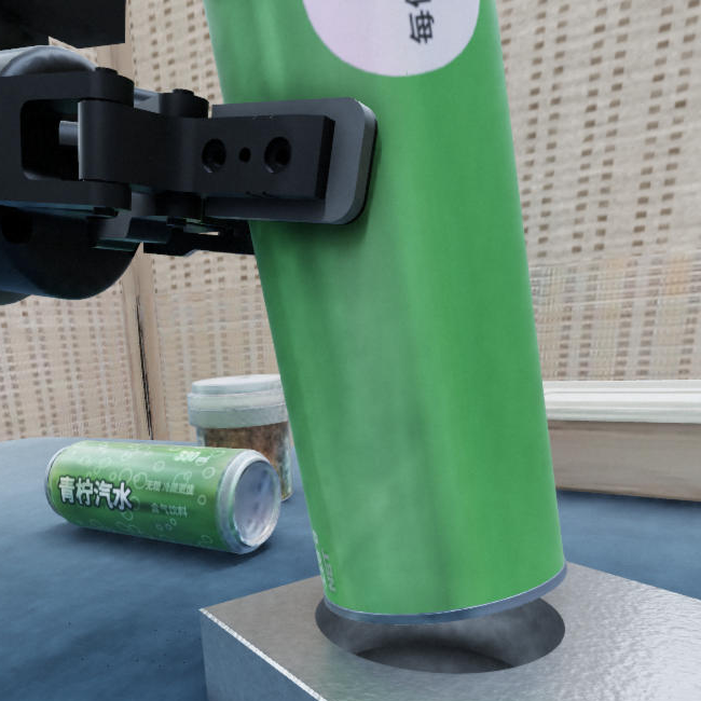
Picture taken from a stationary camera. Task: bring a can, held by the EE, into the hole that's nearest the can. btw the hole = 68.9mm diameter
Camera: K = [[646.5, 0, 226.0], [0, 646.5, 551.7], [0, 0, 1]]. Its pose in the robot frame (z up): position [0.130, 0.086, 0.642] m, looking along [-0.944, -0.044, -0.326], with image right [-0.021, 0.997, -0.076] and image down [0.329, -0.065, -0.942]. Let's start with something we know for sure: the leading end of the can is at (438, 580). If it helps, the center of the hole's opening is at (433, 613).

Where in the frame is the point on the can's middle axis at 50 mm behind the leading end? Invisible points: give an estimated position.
(410, 410)
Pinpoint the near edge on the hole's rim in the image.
(431, 672)
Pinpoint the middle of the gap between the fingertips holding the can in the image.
(421, 190)
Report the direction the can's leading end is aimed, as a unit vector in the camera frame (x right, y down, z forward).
[0.23, 0.95, 0.21]
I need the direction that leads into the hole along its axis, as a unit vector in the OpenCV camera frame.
[0.08, 0.94, 0.33]
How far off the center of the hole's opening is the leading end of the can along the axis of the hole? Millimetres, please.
9.2 mm
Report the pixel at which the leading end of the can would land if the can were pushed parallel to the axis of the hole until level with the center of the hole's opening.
(437, 609)
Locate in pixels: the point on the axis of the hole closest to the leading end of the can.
(434, 585)
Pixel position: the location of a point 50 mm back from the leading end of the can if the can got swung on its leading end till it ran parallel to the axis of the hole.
(444, 407)
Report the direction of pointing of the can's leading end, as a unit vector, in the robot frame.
[0.11, 0.15, -0.98]
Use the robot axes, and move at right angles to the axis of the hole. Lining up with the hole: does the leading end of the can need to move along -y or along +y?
-y
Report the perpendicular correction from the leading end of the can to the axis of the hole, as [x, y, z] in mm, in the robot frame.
[2.9, -2.1, 0.0]
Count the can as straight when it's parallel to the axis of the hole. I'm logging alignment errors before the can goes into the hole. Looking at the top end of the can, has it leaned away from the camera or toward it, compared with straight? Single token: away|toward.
away
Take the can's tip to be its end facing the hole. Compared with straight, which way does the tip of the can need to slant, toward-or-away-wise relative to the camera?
Away from the camera
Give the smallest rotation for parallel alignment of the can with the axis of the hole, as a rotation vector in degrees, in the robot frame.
[-9, 6, 0]
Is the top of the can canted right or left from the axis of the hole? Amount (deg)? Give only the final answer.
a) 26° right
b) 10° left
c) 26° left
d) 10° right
b
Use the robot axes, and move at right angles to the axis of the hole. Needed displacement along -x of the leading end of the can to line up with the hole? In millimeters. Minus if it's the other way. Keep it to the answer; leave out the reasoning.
-2.9
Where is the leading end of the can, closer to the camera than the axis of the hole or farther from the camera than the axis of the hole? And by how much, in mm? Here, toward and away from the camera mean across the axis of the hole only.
Farther, 3.4 mm
